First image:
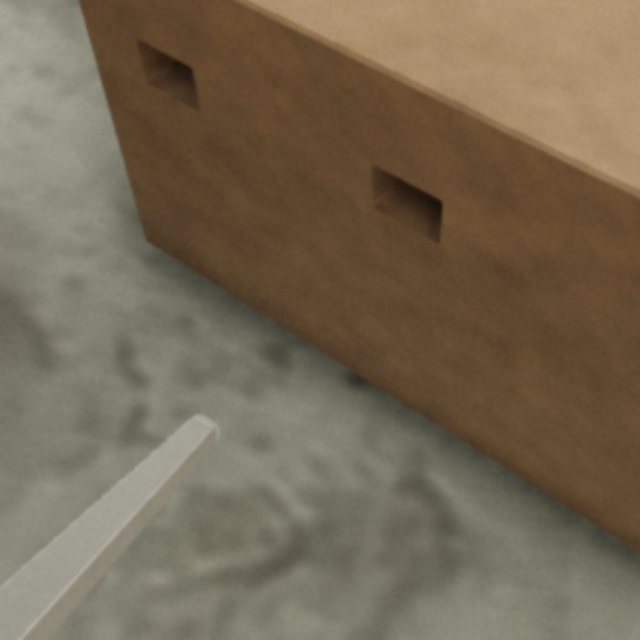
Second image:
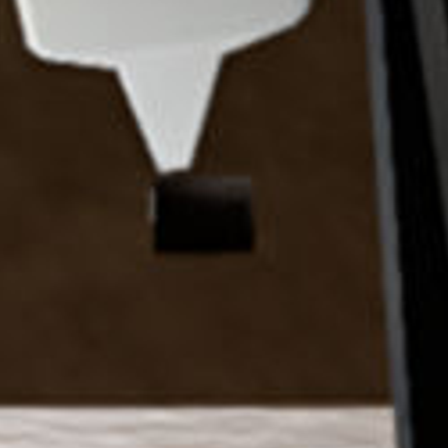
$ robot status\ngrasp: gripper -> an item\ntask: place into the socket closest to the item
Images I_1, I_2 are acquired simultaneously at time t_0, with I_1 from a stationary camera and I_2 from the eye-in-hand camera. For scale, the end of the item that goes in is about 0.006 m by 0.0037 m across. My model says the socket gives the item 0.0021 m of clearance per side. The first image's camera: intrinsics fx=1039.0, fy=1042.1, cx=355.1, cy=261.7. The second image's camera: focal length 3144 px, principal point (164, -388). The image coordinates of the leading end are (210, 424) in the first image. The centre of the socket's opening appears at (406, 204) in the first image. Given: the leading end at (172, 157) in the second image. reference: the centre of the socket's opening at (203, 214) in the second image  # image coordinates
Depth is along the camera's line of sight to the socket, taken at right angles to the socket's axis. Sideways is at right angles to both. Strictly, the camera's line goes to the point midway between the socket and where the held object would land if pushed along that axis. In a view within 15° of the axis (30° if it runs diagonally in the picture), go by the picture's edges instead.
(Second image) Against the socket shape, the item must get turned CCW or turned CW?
CW
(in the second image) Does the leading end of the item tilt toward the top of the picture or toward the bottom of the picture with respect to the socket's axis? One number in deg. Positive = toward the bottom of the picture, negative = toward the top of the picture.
-5
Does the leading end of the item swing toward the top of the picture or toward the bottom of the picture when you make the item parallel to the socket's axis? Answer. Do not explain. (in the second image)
down
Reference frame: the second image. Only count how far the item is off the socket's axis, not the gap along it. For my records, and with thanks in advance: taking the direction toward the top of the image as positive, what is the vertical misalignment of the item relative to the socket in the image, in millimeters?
-4.8 mm
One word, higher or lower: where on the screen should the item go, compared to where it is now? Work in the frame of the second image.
higher
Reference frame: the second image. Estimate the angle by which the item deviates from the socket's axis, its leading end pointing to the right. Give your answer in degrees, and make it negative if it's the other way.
+1
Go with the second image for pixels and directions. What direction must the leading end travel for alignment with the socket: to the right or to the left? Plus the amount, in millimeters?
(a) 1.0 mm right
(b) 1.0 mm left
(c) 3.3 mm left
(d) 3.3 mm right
d
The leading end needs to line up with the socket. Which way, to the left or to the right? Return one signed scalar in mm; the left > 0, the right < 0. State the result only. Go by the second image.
-3.3
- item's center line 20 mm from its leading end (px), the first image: (58, 579)
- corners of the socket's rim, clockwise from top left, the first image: (371, 163), (442, 201), (439, 244), (372, 207)
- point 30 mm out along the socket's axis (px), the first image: (243, 376)
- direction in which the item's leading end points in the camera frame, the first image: [0.59, -0.59, 0.56]
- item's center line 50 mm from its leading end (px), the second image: (164, 32)
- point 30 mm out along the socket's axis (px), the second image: (207, 131)
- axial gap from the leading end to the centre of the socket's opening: 38.0 mm
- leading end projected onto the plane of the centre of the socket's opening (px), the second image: (171, 261)
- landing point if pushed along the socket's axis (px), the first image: (430, 189)
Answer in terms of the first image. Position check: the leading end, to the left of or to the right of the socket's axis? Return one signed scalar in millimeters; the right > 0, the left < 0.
+0.9
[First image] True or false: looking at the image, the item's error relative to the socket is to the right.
True
